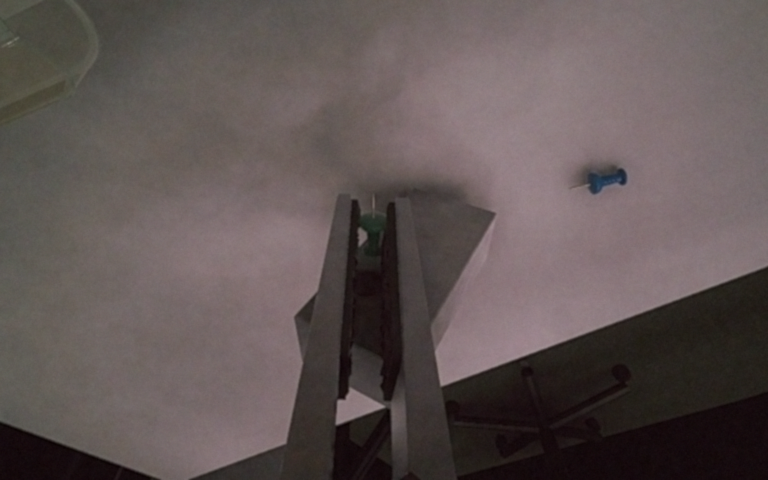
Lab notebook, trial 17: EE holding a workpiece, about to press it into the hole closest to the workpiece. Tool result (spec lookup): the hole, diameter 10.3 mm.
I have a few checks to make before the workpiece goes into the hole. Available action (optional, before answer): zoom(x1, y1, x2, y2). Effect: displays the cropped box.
zoom(290, 170, 460, 340)
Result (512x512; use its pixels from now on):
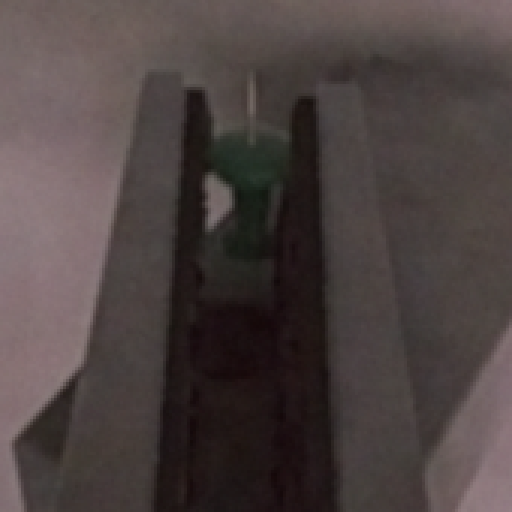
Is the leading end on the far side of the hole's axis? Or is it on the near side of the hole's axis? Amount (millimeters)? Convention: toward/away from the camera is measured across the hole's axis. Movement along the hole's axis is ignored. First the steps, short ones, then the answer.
Leading end at [251, 242], hole at [230, 337]
Gap along the axis ≈ 4.7 mm
Pushed straight in, it lands at [250, 275]
Its miss has a component of 62.1 px to the far side
Scale that way ≈ 6.58 px/mm
Offset = 62.1 / 6.58 = 9.4 mm
Answer: Far side, 9.4 mm
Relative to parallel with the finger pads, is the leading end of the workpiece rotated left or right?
Right
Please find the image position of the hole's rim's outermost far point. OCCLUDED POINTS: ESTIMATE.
[230, 302]
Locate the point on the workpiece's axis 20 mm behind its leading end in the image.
[250, 84]
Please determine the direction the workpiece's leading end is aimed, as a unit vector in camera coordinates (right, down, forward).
[-0.02, 0.78, 0.63]
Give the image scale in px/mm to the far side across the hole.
7.0
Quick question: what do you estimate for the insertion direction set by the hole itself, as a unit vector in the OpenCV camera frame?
[-0.02, 0.77, 0.64]
